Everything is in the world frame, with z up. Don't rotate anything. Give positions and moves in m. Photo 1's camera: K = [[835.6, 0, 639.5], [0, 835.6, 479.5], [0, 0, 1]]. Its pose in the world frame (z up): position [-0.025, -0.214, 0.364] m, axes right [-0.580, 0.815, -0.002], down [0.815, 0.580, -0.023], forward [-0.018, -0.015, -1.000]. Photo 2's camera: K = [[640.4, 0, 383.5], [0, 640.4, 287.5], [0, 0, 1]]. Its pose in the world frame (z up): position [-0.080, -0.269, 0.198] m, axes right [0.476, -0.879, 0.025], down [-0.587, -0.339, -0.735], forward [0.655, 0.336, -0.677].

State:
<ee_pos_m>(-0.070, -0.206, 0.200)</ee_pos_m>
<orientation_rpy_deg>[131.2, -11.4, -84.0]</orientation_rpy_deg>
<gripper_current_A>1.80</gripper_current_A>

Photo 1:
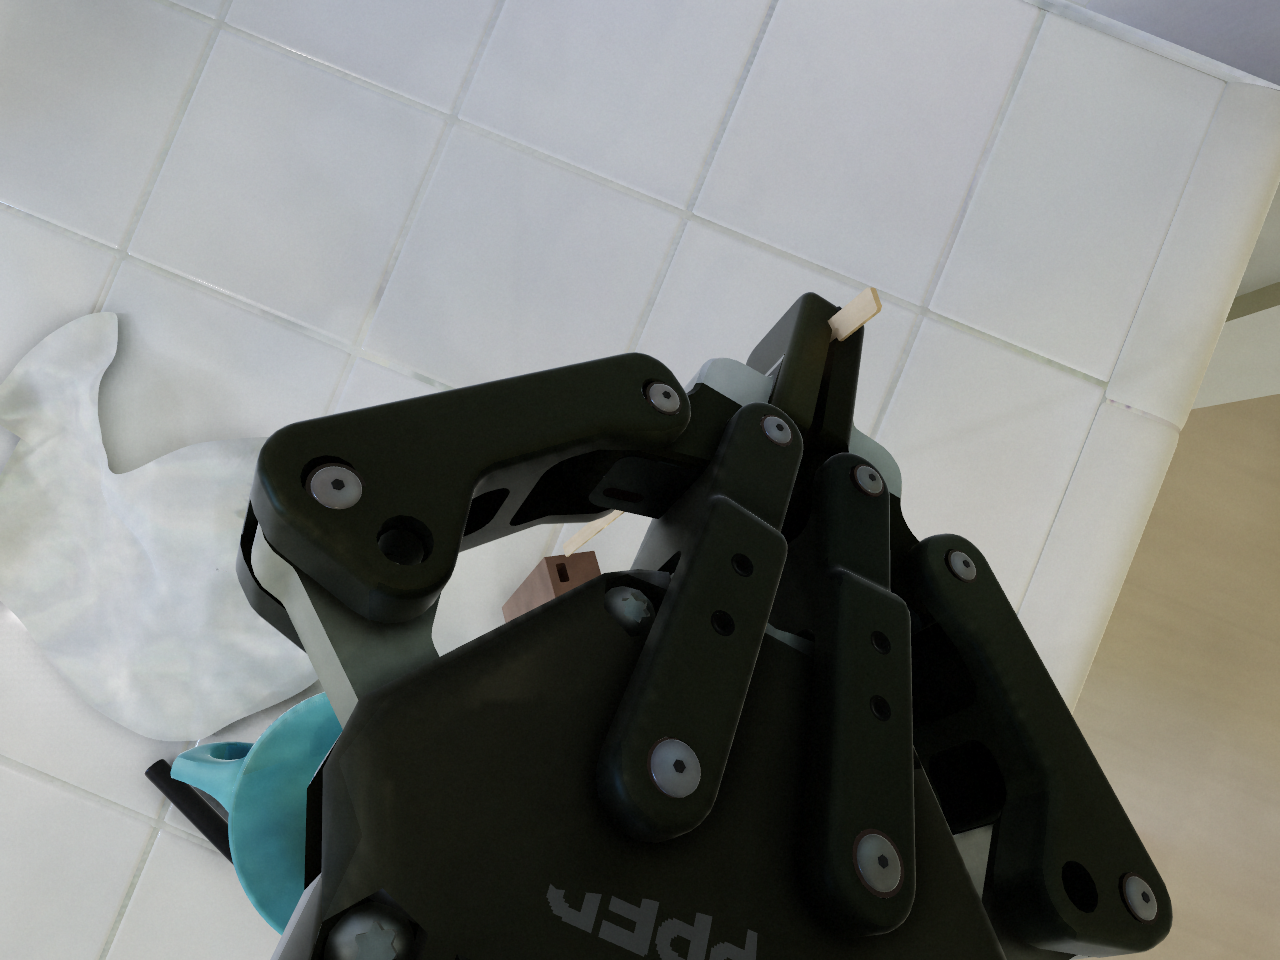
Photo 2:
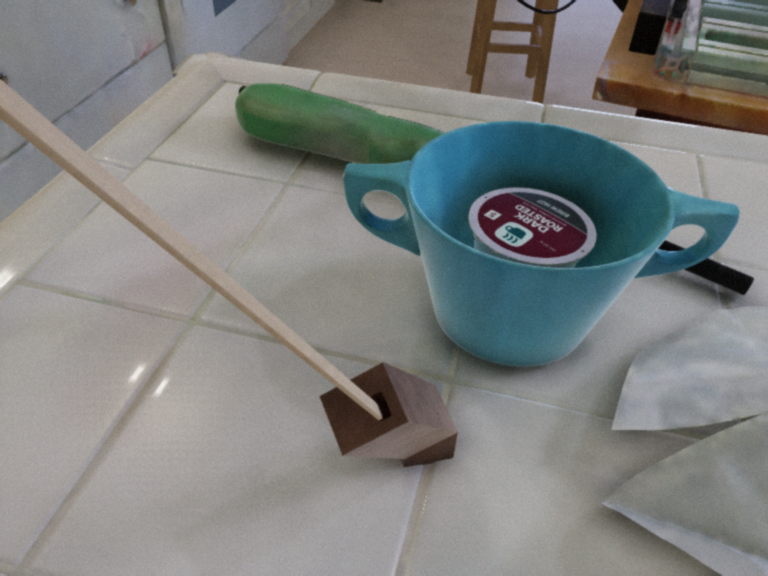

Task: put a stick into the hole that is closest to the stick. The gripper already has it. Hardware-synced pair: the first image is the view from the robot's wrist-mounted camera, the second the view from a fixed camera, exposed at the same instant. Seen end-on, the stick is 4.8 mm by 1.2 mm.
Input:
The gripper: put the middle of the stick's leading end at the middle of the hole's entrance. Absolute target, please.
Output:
(-0.062, -0.203, 0.190)
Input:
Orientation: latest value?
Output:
[131.2, -11.4, -84.0]
